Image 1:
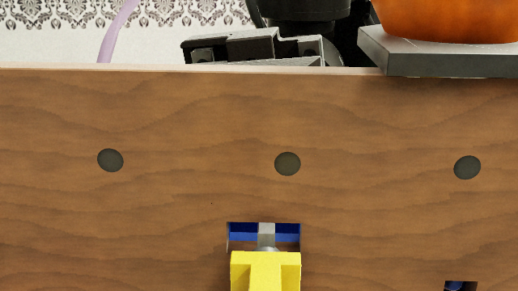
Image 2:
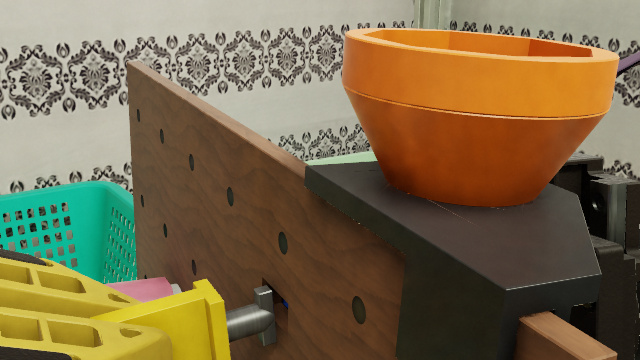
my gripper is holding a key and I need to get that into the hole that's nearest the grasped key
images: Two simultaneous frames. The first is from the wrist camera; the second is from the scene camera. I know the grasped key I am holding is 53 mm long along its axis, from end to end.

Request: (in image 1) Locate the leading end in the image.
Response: x=266, y=248
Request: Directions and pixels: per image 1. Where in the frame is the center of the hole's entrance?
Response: x=263, y=238
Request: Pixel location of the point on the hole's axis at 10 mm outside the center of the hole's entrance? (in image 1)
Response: x=263, y=264
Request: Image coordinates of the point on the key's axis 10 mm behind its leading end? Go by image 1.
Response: x=265, y=278
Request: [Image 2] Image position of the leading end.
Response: x=272, y=313
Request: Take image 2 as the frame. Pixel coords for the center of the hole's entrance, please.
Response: x=274, y=305
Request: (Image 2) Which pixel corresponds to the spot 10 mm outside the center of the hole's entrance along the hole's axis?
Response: x=239, y=311
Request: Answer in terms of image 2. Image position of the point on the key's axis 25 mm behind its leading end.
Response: x=182, y=340
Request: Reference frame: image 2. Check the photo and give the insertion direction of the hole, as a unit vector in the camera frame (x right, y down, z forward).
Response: [0.90, -0.11, 0.43]
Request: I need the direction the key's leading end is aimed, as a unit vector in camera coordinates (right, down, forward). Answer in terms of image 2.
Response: [0.89, -0.20, 0.40]
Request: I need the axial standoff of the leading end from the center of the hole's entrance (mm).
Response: 1.0 mm
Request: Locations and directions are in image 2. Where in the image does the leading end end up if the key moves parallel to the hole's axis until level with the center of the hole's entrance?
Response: x=275, y=313
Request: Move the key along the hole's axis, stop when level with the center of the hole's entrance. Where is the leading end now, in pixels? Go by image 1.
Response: x=266, y=246
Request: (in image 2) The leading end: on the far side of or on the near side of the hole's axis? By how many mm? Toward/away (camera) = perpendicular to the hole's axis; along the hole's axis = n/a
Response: far side, 0.5 mm
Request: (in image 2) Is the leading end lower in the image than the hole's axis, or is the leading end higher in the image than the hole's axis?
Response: lower
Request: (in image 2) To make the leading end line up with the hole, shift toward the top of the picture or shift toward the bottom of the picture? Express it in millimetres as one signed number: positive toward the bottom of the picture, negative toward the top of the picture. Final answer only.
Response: -2.1
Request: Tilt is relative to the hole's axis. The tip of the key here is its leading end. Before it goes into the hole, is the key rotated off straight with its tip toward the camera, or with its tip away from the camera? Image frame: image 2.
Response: It's rotated with its tip toward the camera.
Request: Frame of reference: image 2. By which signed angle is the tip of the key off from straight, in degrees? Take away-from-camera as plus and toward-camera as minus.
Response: -3°
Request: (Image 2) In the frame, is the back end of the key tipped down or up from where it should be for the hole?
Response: down
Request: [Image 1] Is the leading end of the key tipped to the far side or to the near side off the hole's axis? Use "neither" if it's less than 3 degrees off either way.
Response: near side
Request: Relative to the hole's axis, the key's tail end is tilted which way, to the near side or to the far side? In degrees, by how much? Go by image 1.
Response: far side, 6 degrees
